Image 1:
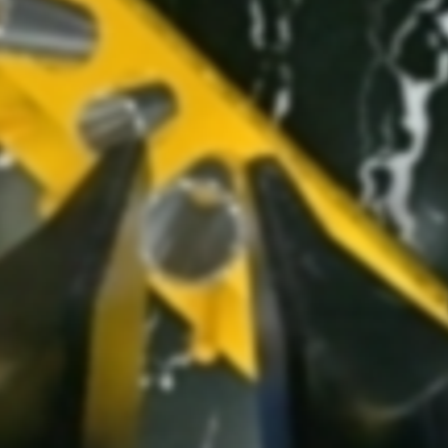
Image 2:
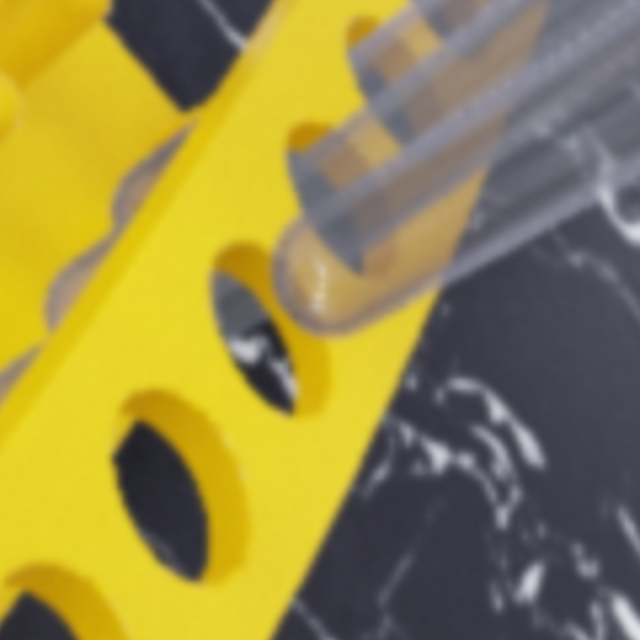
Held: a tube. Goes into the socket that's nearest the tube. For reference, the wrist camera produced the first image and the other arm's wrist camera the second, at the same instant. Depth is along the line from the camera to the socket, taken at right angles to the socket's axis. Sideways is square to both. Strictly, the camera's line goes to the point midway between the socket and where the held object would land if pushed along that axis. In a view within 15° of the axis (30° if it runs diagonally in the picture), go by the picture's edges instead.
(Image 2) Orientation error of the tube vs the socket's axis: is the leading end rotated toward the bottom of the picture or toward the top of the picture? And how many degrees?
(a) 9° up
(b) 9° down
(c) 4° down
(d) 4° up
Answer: d

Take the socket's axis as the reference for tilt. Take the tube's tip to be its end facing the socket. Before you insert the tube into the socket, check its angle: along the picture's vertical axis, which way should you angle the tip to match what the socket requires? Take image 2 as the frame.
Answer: Down

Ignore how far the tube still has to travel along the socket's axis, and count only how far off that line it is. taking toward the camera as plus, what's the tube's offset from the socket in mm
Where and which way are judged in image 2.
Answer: -2.9 mm

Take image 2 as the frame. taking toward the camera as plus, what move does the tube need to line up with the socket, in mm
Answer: +2.9 mm
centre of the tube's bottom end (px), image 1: (209, 181)
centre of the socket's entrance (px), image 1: (220, 185)
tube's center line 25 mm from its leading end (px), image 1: (207, 185)
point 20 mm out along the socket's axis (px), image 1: (218, 194)
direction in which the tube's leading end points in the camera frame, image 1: [-0.02, -0.03, 1.00]
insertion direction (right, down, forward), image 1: [0.01, -0.10, 0.99]
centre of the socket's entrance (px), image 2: (274, 327)
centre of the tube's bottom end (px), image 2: (285, 297)
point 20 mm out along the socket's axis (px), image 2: (390, 250)
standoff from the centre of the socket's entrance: 1.7 mm
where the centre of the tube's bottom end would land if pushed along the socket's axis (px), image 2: (275, 303)
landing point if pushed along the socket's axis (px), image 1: (209, 180)
